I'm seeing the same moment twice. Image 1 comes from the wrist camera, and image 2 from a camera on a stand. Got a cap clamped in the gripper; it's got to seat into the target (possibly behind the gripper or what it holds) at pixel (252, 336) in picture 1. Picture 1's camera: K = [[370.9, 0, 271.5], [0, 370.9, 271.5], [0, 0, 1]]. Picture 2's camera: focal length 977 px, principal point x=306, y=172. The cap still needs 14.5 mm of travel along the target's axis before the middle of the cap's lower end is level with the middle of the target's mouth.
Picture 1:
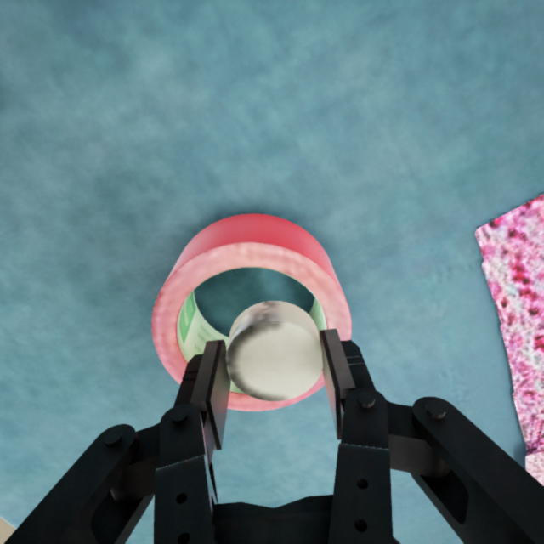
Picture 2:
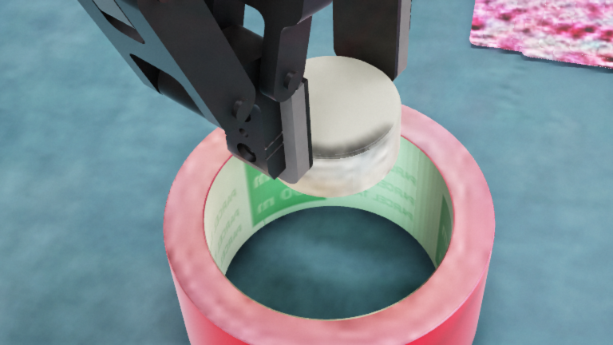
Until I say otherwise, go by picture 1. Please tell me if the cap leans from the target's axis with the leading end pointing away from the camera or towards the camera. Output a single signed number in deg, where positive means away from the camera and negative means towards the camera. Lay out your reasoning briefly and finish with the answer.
Leading end at x=274, y=339
10 mm back along its center line: x=274, y=352
If it were straight, that would be at x=274, y=352
The difference has a component of 0.3 px towards the camera
At about 1.91 px/mm, that's 0.3 / 1.91 = 0.2 mm
Its rear end leans asin(0.2 / 10) = 1° that way, so its leading end points away from the camera
=> 1
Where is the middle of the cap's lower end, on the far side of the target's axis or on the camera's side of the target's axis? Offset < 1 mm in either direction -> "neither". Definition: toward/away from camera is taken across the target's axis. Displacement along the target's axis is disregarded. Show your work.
Picture 1: leading end at x=274, y=339, target at x=252, y=336
Picture 2: leading end at x=331, y=145, target at x=328, y=210
Let g be the gap along the axis, d the offset away from picture 1's camera, and s the offset to the right in picture 1
s ≈ 10.4 mm
In picture 1 it looks 0.8 mm out along the axis: 0.56 g + 0.83 d - 0.04 s = 0.8
In picture 2 it looks 19.2 mm out along the axis: 0.6 g - 0.57 d + 0.56 s = 19.2
Solving: g = 14.4 mm, d = -8.3 mm
=> camera's side
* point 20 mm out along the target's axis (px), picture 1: x=250, y=361
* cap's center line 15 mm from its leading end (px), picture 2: x=329, y=111
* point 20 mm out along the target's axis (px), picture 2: x=326, y=168
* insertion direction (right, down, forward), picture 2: [0.04, 0.63, 0.78]
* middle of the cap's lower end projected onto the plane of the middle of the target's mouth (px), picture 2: x=332, y=175
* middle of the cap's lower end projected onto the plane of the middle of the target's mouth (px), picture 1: x=273, y=322
